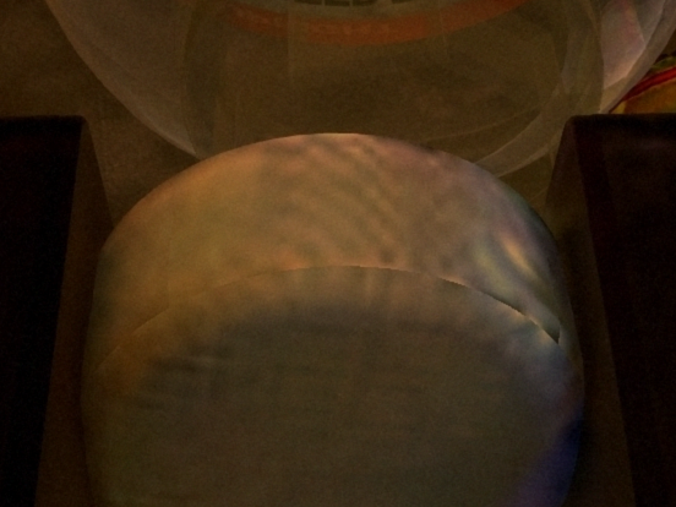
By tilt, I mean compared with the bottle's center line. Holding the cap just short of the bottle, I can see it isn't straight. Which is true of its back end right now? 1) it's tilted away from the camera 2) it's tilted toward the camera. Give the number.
2

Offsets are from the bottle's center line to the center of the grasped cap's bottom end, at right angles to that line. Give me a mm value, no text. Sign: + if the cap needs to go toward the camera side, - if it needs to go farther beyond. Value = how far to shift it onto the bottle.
3.3

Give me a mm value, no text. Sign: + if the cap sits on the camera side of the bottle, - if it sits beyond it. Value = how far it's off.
-3.3

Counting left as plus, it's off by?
4.8 mm

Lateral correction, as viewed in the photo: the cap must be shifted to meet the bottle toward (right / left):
Right
